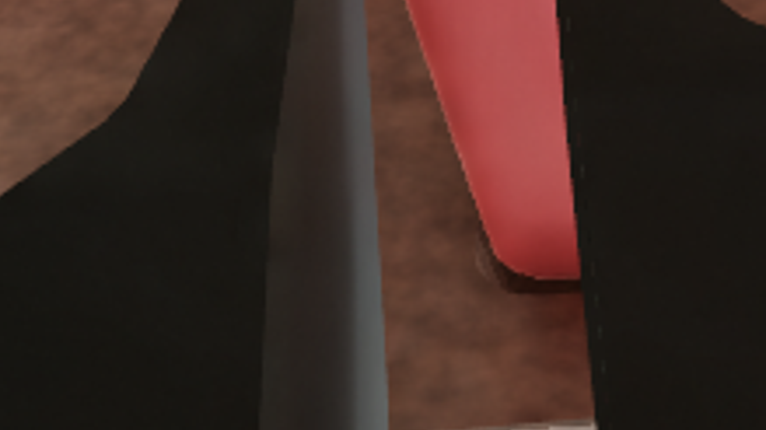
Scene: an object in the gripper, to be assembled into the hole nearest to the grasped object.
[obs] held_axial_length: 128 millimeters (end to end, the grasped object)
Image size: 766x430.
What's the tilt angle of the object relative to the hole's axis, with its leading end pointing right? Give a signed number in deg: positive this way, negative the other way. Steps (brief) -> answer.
Leading end at (580, 267)
30 mm back along its center line: (529, 97)
If it were straight, that would be at (524, 99)
The difference has a component of 5.3 px right
At about 13.0 px/mm, that's 5.3 / 13.0 = 0.4 mm
Its back end leans asin(0.4 / 30) = 1° that way, so its leading end points left
So: -1
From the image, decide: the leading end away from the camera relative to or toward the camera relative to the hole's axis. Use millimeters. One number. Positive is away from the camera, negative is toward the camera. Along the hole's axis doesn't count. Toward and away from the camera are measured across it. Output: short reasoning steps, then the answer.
Leading end at (580, 267), hole at (576, 237)
Gap along the axis ≈ 1.5 mm
Pushed straight in, it lands at (582, 274)
Its miss has a component of 36.9 px toward the camera
Scale that way ≈ 9.58 px/mm
Offset = 36.9 / 9.58 = 3.9 mm
So: -3.9
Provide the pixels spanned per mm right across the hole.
10.5
